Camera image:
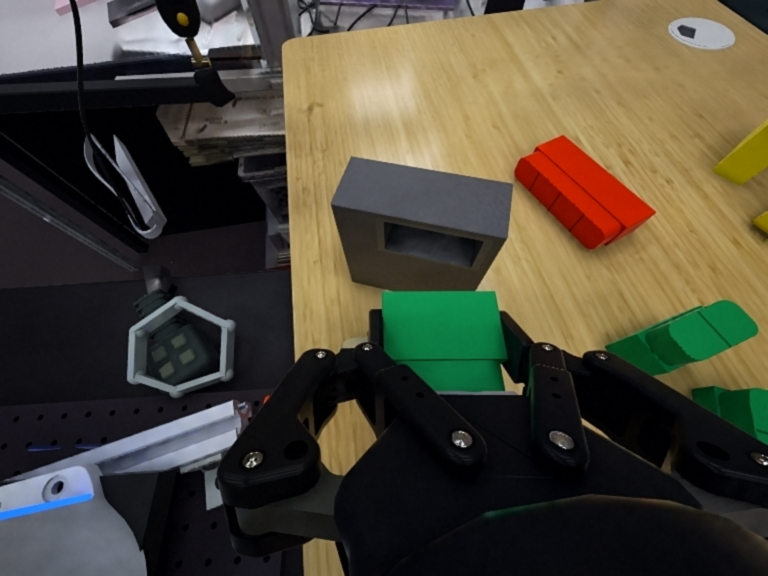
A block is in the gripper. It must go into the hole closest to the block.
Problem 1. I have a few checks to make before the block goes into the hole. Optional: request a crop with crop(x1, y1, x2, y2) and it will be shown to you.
crop(340, 140, 660, 460)
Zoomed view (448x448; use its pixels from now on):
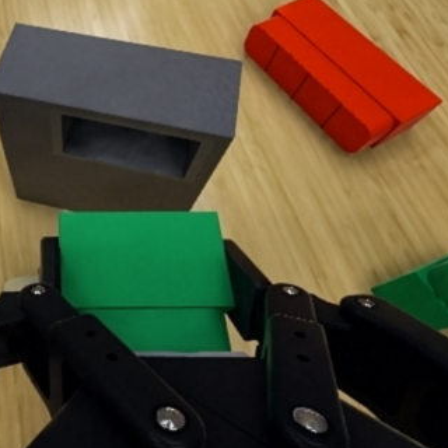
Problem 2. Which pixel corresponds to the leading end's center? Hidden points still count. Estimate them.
(132, 227)
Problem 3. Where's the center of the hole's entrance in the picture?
(125, 148)
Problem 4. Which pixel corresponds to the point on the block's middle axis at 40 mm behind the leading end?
(141, 323)
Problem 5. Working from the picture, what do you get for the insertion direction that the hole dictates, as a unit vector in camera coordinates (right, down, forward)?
[0.26, -0.87, 0.41]
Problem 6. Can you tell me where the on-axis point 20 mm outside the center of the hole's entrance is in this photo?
(117, 182)
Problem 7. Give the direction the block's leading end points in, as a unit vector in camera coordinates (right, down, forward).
[-0.01, -0.89, 0.46]
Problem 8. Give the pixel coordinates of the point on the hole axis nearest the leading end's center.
(106, 228)
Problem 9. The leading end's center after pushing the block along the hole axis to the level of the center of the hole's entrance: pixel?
(149, 145)
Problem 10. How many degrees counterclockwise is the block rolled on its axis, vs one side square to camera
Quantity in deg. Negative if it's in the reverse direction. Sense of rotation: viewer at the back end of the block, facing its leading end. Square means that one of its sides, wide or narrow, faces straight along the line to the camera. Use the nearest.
-12
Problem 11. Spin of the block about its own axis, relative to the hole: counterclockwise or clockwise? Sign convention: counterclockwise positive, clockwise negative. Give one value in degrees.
-2
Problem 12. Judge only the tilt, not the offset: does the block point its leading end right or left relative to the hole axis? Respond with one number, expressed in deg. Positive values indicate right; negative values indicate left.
-15
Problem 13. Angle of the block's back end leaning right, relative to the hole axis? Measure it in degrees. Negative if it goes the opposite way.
+15
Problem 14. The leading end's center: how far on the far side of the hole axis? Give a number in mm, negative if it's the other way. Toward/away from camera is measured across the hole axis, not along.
-6.2
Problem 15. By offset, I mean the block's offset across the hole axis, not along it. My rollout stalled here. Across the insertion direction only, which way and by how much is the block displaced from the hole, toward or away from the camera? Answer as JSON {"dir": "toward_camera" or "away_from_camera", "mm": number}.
{"dir": "toward_camera", "mm": 6.2}
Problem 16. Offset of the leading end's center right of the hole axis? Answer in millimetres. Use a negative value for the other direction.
+10.7
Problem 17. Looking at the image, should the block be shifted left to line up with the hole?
Yes
